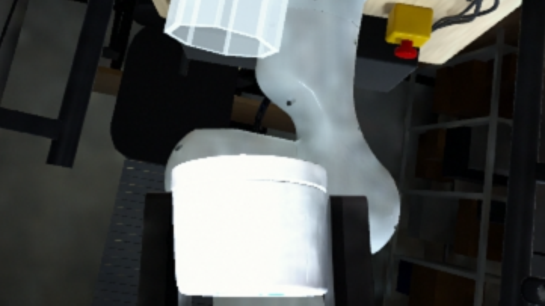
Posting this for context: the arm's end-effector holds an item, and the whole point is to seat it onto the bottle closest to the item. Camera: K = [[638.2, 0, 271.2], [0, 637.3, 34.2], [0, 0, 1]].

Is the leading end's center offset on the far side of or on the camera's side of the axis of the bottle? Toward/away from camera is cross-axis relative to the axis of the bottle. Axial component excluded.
camera's side

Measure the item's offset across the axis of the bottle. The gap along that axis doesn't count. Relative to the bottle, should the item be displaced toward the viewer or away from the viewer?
Away from the viewer
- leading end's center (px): [249, 172]
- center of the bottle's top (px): [221, 41]

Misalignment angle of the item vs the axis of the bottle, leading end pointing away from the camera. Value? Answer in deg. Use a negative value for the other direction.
10
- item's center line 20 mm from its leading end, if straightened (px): [230, 275]

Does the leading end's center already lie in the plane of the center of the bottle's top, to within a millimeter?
no
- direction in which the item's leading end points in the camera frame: [0.00, -0.91, 0.41]

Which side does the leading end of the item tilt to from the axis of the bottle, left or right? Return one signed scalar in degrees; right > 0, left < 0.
-9
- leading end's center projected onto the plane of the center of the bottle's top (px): [271, 48]
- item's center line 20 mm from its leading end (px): [248, 277]
